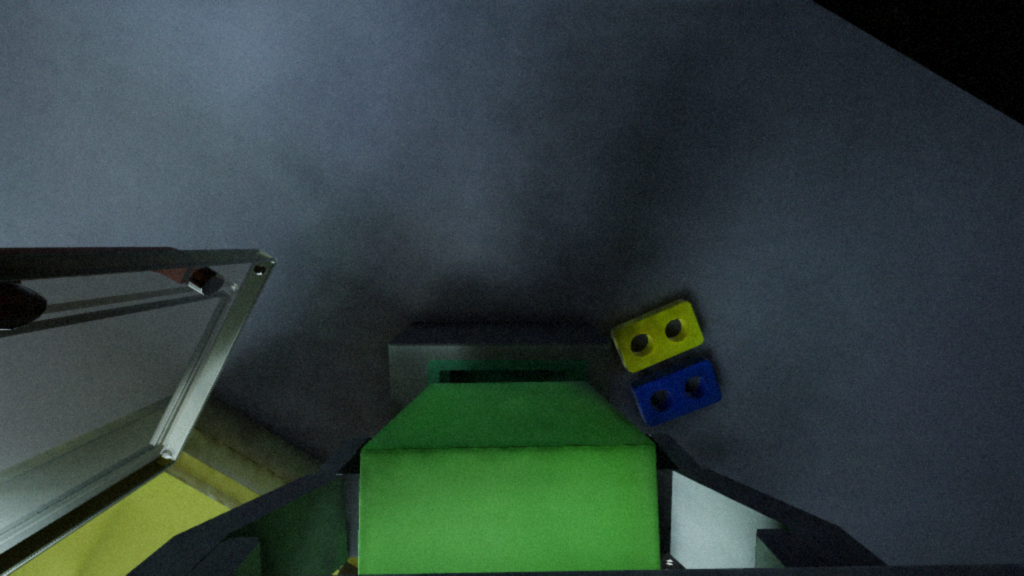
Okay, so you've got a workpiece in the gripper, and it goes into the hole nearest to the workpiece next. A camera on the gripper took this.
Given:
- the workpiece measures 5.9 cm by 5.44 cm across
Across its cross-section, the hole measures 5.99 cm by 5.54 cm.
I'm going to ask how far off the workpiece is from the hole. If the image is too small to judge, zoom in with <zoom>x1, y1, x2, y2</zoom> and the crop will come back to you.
<zoom>310, 216, 670, 576</zoom>
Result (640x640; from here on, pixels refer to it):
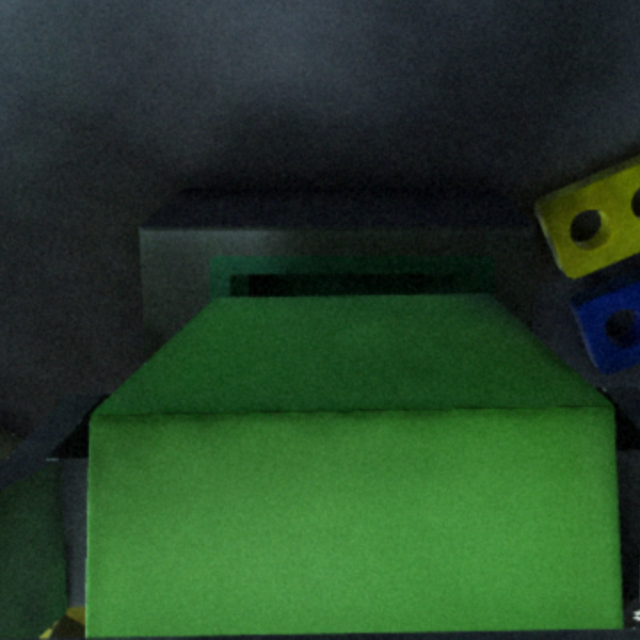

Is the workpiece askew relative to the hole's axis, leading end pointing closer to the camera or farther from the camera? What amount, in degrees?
Farther, 11 deg

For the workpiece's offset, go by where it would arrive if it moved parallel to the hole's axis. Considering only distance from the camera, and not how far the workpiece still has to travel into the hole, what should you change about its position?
Move it farther from the camera

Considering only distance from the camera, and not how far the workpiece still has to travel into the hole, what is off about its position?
It is too close to the camera

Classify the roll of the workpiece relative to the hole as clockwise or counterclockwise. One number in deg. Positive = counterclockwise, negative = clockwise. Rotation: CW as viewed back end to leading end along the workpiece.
1

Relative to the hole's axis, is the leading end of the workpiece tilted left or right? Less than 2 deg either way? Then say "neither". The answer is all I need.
neither

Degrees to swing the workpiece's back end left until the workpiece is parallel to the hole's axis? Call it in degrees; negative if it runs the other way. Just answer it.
0
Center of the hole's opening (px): (352, 380)
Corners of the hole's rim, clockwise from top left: (229, 274), (475, 273), (468, 480), (234, 483)
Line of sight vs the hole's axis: 30 deg
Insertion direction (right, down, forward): [-0.02, -0.13, 0.99]
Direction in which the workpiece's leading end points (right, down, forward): [-0.01, 0.07, 1.00]
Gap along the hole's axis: 0.0244 m
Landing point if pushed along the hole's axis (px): (352, 366)
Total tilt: 11 deg
